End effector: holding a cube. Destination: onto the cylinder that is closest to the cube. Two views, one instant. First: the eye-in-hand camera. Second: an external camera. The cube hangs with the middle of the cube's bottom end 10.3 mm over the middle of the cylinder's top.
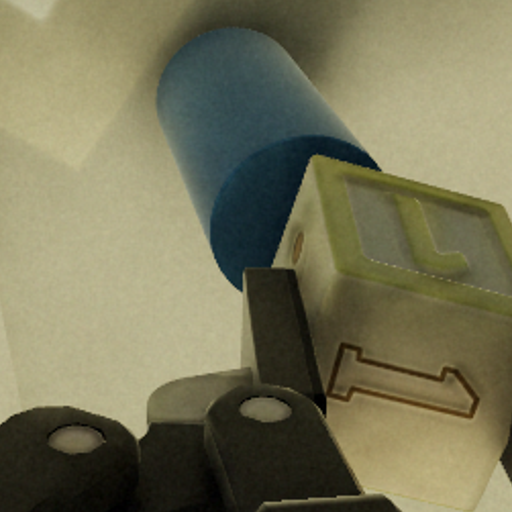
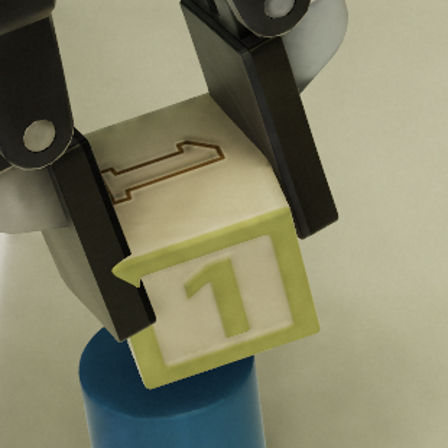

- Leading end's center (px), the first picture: (374, 266)
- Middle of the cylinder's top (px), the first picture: (303, 225)
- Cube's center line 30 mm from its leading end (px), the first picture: (411, 394)
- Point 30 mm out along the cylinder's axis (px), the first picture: (361, 324)
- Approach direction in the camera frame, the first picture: [-0.16, -0.34, 0.93]
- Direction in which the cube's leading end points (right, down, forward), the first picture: [-0.02, -0.41, 0.91]
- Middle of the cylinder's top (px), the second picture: (165, 358)
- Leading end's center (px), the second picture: (208, 299)
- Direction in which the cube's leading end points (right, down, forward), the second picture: [0.24, 0.65, 0.72]
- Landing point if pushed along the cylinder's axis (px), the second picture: (214, 347)
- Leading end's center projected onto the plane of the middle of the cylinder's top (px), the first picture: (354, 236)
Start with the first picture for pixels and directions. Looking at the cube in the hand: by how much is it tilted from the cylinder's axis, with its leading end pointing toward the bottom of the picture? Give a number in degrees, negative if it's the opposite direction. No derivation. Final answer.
-4
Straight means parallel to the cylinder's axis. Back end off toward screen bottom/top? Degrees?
Toward screen bottom, 4°
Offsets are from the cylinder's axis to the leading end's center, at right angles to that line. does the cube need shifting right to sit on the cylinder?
no
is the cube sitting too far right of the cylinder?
yes
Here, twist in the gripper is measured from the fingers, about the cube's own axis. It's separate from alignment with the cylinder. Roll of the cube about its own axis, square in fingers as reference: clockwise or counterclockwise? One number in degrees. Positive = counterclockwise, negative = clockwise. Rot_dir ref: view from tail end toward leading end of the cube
-14
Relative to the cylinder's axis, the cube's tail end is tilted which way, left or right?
Left
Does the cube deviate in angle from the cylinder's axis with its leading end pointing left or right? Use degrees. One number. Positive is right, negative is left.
8
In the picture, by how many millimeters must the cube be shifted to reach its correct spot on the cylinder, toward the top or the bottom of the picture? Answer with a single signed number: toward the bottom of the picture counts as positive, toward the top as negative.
-2 mm
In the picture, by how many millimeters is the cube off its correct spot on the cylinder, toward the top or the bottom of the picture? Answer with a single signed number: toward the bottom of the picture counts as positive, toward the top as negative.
+2 mm
